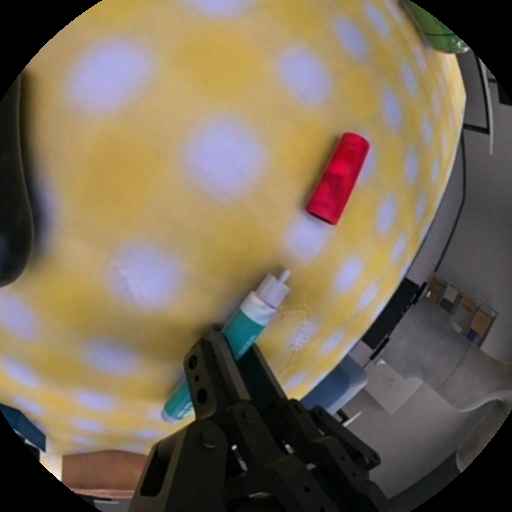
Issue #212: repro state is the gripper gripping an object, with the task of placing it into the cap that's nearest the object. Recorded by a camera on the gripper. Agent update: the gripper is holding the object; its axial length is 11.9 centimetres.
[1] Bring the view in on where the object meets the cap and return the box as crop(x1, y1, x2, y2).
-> crop(190, 140, 390, 340)
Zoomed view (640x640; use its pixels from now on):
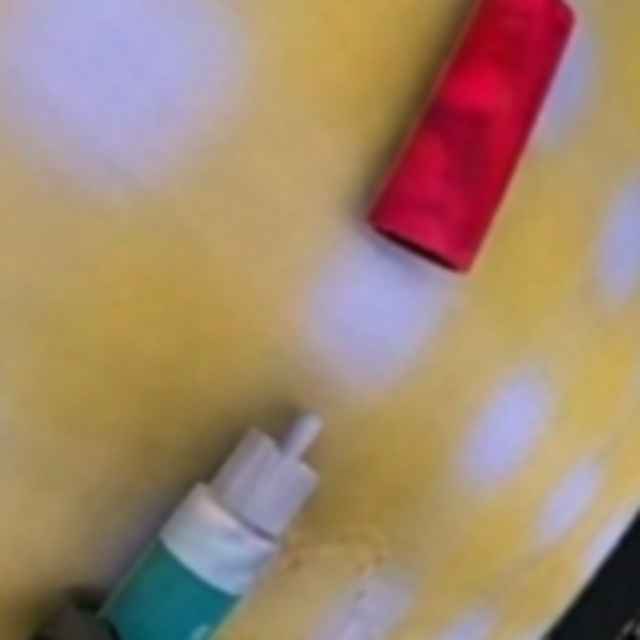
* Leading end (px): [317, 412]
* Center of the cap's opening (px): [415, 248]
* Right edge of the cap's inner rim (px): [459, 271]
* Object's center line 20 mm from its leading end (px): [234, 524]
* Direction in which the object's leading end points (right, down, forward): [0.59, -0.81, -0.01]
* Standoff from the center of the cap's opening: 27 mm
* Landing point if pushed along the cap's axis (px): [404, 242]
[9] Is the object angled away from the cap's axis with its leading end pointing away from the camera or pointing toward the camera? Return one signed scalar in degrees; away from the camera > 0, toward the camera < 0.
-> +12.7
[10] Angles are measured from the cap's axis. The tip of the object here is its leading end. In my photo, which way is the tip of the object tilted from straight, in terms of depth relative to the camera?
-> Away from the camera
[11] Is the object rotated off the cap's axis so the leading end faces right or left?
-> Right
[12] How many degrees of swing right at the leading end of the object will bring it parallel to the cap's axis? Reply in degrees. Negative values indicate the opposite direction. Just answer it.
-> -7.4
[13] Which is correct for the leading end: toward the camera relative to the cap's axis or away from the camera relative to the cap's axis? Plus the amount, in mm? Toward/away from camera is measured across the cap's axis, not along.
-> Unclear from this view: probably between 8 mm toward and 11 mm away. I'd look again from closer, or from another side.
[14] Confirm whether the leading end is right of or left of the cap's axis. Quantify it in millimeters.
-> Left, 2 mm
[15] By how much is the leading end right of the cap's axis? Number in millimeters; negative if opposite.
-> -2
